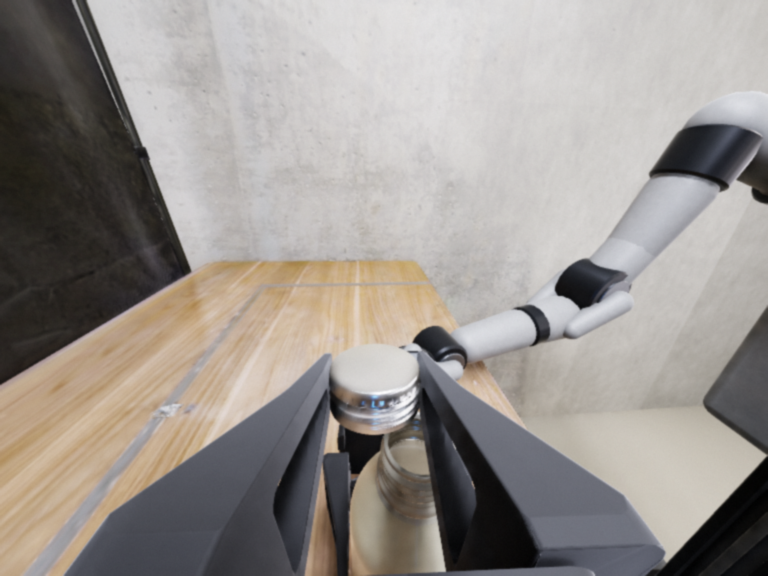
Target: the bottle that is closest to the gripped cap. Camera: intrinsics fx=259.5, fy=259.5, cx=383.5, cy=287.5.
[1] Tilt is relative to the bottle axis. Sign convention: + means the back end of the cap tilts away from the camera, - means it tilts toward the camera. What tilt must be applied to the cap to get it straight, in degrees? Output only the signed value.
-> -8
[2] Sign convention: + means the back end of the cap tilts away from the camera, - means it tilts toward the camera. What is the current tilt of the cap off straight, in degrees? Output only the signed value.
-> +8
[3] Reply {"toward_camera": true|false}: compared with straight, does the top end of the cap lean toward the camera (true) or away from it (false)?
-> {"toward_camera": false}
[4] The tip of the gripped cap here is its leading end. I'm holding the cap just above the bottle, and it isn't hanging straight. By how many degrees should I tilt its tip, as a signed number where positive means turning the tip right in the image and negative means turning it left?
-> -2°
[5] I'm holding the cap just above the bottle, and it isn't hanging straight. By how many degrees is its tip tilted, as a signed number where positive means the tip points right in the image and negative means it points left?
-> 2°
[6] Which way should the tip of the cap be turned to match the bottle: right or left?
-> Left
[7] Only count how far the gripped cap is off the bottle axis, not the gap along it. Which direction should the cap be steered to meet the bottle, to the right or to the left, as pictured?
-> It should be steered to the right.
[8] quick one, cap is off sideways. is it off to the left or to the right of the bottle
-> to the left
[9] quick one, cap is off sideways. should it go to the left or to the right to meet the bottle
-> to the right
